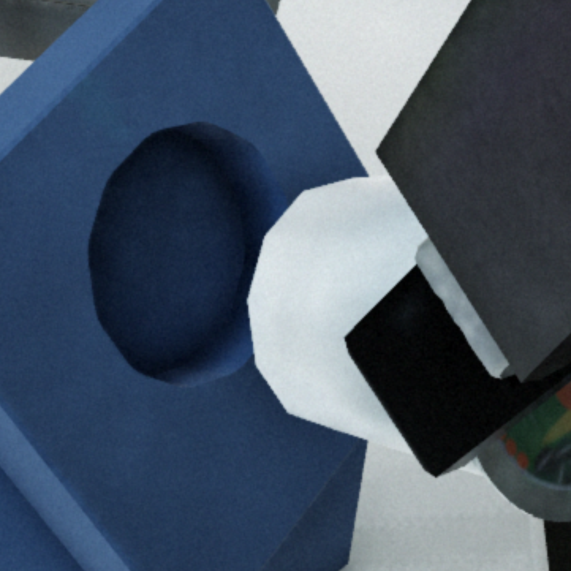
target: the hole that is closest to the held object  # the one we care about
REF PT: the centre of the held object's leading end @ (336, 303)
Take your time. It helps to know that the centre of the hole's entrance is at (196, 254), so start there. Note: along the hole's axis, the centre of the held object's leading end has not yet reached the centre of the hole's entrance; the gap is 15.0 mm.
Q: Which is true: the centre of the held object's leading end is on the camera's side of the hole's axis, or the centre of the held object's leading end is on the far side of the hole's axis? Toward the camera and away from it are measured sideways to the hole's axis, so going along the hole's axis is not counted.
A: Far side
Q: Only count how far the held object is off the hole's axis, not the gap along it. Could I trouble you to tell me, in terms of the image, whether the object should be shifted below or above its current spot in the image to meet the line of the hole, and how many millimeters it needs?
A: Above, 5.2 mm
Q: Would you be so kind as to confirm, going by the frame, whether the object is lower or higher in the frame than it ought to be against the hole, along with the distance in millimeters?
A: Lower, 5.2 mm
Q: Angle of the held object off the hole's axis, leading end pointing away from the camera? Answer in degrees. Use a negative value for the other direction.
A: 0
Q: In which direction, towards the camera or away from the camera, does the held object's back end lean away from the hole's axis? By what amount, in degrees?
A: 0°
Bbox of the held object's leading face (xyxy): [244, 179, 420, 427]
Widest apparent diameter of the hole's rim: 266 px
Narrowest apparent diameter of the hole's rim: 203 px
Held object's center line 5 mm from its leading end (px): (360, 305)
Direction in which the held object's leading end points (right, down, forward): [-0.69, -0.03, 0.72]
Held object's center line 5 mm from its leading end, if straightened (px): (360, 305)
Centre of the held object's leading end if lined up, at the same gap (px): (262, 260)
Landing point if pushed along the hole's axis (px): (269, 295)
